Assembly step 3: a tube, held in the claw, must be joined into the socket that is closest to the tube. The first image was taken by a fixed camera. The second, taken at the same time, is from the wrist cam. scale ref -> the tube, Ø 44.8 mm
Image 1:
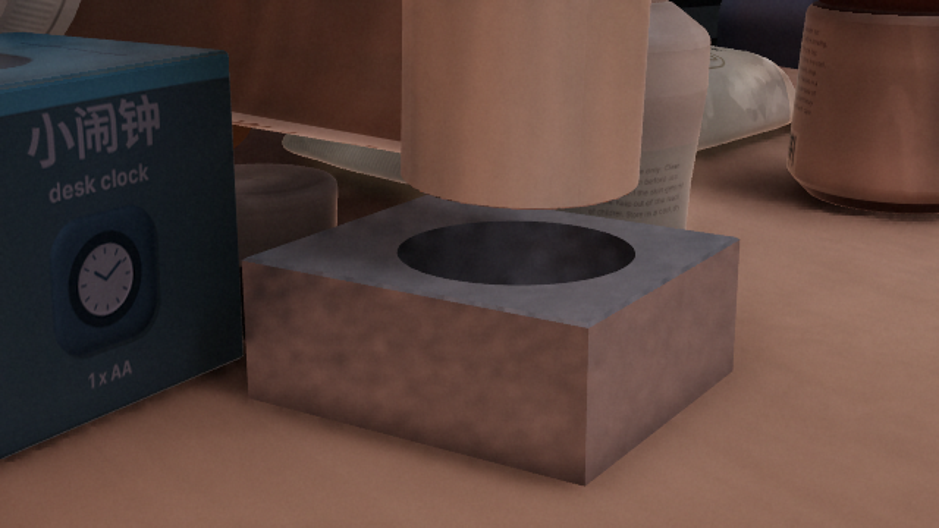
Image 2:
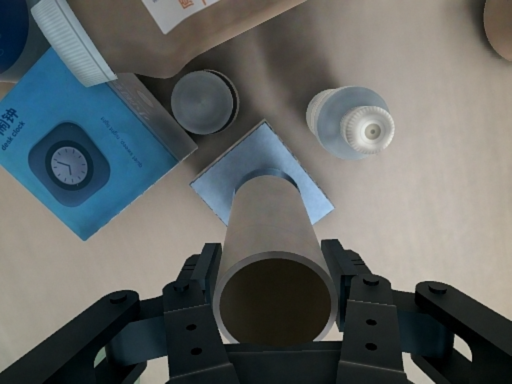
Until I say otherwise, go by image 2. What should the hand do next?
Tilt the tube's tail end 3 degrees towards the camera, pivoting on its leading end. Shift the tube 0.8 mm towards the camera. Then guide it straight in.
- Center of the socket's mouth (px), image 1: [515, 250]
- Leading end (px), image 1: [519, 175]
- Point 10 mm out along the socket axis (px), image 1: [516, 199]
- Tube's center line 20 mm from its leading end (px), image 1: [523, 70]
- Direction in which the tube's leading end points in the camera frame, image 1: [-0.03, 0.95, 0.33]
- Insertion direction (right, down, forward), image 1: [0.00, 0.96, 0.28]
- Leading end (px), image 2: [267, 209]
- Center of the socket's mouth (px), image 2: [266, 201]
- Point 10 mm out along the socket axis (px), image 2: [266, 206]
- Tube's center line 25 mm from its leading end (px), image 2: [268, 226]
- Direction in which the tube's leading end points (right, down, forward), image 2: [0.00, -0.31, 0.95]
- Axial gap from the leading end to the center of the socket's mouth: 14.9 mm
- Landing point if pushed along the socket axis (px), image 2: [267, 203]
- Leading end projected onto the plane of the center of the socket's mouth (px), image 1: [518, 251]
